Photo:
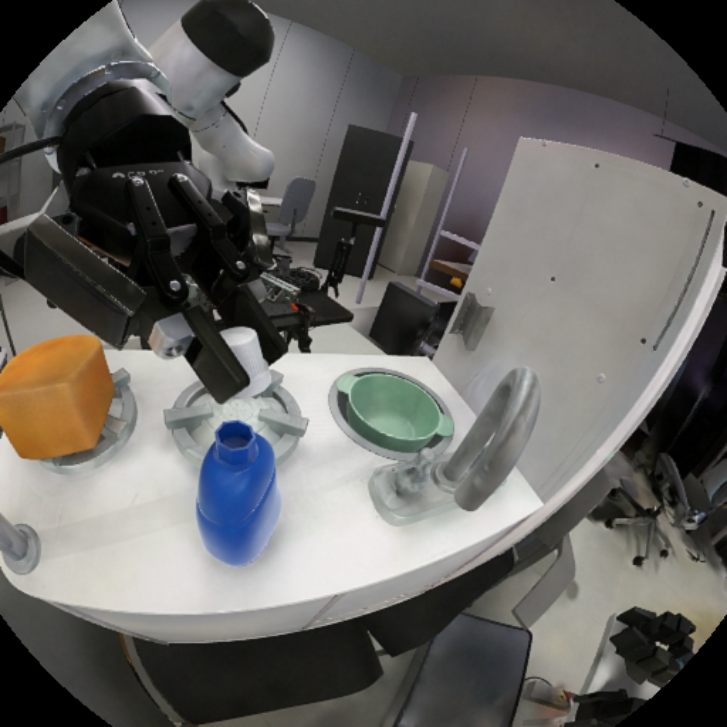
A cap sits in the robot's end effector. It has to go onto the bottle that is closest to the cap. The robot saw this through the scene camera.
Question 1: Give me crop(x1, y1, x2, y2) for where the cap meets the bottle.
crop(160, 320, 320, 480)
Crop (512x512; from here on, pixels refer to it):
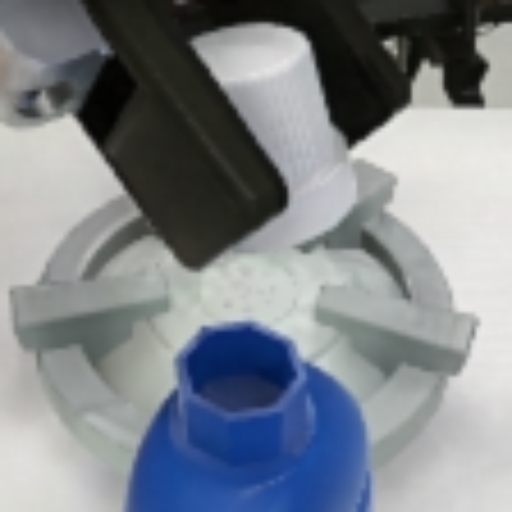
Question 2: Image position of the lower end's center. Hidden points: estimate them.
(269, 203)
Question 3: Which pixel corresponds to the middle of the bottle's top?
(240, 367)
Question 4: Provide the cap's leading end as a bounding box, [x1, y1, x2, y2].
[183, 158, 356, 255]
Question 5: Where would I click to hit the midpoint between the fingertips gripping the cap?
(302, 186)
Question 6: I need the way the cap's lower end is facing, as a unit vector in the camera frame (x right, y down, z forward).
[-0.01, 0.87, 0.49]
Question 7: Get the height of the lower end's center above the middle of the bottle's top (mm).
22 mm
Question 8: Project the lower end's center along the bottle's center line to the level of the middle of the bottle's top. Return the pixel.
(266, 314)
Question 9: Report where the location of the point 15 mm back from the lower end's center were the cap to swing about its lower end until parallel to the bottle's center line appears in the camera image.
(274, 115)
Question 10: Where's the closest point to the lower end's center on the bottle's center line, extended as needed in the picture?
(239, 255)
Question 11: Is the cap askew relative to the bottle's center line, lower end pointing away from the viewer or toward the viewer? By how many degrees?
Toward, 8°
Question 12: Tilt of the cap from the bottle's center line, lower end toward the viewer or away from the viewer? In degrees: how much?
Toward, 8°
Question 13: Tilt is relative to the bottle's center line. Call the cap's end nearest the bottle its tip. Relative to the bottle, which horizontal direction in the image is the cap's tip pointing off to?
Right
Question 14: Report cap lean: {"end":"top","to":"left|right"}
{"end":"top","to":"left"}
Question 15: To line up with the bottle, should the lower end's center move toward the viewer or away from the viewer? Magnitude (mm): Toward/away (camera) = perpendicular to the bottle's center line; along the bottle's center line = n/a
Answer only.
Toward, 11 mm
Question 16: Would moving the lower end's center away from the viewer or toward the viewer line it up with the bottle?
Toward
